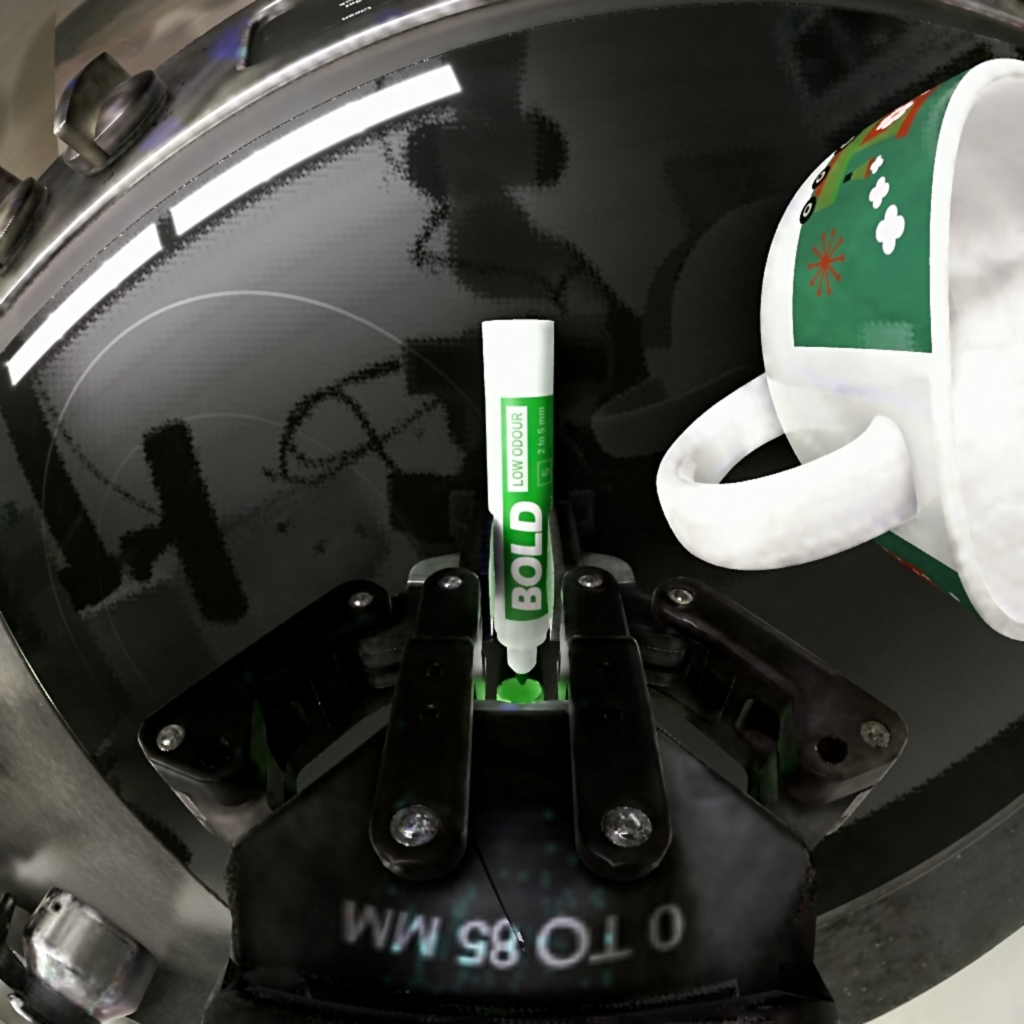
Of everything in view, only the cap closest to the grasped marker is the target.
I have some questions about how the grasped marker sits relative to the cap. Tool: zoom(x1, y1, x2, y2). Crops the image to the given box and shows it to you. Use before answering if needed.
zoom(470, 590, 600, 720)
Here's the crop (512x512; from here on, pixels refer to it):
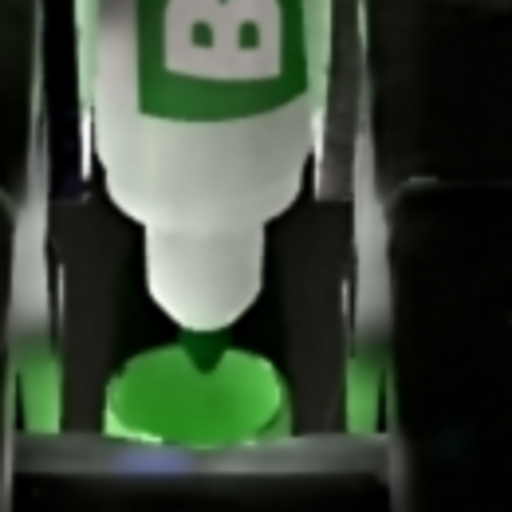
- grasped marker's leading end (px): [205, 368]
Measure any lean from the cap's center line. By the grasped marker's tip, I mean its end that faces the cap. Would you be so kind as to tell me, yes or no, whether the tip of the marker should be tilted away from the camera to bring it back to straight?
No
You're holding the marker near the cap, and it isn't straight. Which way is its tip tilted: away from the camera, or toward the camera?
away
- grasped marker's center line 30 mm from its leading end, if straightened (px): [206, 57]
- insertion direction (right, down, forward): [0.01, 0.95, 0.30]
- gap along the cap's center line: 0.8 mm
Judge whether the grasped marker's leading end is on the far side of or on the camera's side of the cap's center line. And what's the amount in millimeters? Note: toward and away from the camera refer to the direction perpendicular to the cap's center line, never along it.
far side, 2.6 mm
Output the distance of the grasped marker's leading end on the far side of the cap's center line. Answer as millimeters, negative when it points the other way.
2.6
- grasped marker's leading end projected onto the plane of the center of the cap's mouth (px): [205, 375]
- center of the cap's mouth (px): [197, 394]
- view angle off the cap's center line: 52 degrees
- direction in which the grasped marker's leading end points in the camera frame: [0.02, 0.94, 0.33]
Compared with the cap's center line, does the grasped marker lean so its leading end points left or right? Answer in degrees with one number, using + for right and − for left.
0
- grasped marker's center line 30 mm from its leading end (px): [202, 62]
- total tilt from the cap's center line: 2 degrees
